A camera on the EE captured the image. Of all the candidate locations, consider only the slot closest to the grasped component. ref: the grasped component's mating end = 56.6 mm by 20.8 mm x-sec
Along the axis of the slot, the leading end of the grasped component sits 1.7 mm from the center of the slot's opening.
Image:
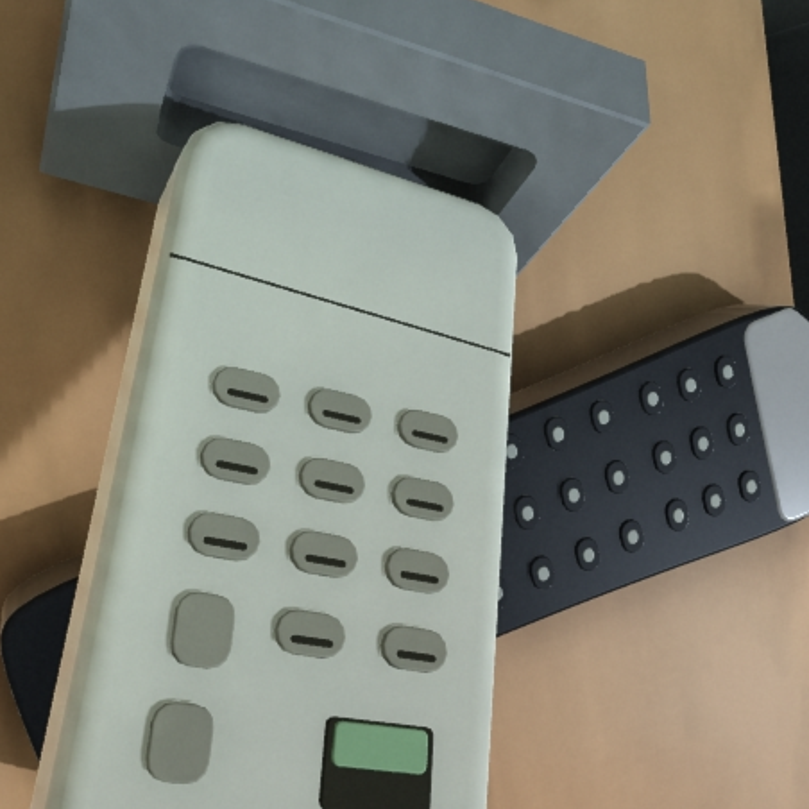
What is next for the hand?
Tilt the grasped component's tail end 6 degrees nearer to the camera, pivoting on its leading end. Turn it 3 degrees anticlockwise, as seen from its tail end. Move the grasped component 8.6 mm nearer to the camera. Then push it straight in.
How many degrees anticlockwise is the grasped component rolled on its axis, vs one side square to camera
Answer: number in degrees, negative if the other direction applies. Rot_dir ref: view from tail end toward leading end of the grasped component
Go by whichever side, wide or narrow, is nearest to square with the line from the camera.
-17
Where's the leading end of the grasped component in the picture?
(344, 190)
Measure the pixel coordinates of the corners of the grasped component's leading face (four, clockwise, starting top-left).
(216, 109), (504, 205), (450, 258), (185, 176)
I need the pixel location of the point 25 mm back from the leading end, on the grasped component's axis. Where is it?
(327, 324)
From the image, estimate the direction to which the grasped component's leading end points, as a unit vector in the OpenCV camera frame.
[0.09, -0.91, 0.41]
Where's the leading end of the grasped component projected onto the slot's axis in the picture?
(346, 155)
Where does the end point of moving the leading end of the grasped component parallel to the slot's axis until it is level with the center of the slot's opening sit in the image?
(345, 182)
